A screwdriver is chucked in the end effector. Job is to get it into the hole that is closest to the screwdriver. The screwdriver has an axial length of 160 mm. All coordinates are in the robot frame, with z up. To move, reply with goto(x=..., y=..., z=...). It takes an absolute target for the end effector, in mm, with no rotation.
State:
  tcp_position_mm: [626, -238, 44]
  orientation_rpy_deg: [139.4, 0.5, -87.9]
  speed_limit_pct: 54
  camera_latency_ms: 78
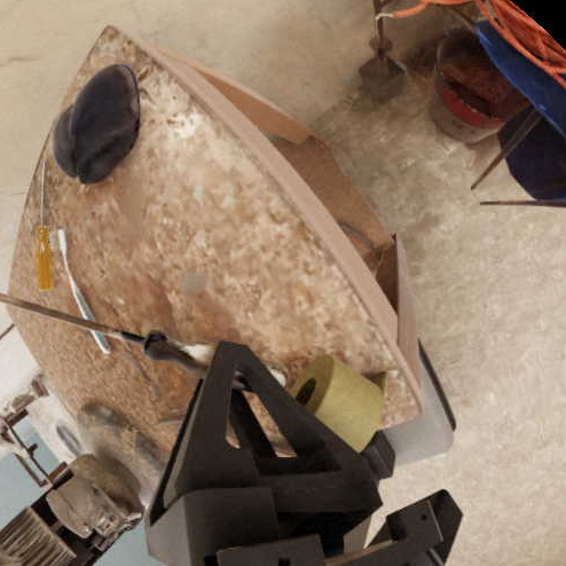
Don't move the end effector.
goto(x=626, y=-238, z=44)
